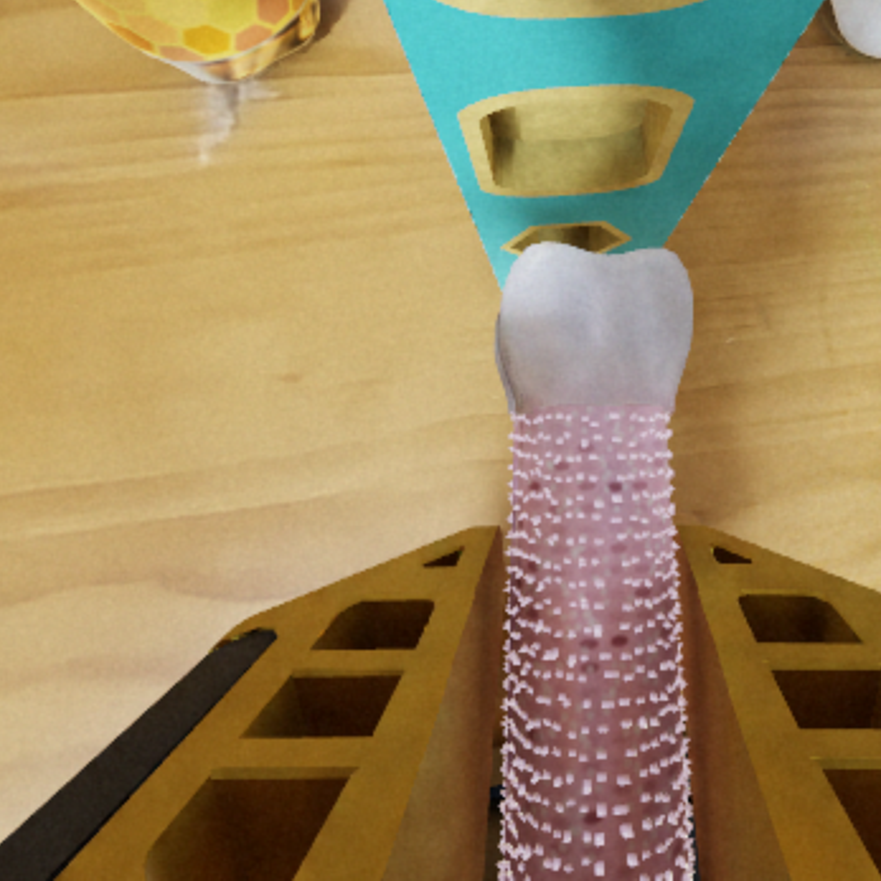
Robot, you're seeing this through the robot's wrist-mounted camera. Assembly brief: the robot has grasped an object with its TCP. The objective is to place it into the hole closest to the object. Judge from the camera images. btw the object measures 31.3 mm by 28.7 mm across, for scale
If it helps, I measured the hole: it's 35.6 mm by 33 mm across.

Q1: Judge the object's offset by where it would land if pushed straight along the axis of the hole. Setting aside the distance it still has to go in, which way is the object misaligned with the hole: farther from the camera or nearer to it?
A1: Nearer
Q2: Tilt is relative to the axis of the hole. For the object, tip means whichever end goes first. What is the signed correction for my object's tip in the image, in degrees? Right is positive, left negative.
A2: -5°
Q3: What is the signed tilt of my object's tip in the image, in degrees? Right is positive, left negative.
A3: 5°
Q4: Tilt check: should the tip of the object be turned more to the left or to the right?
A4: left
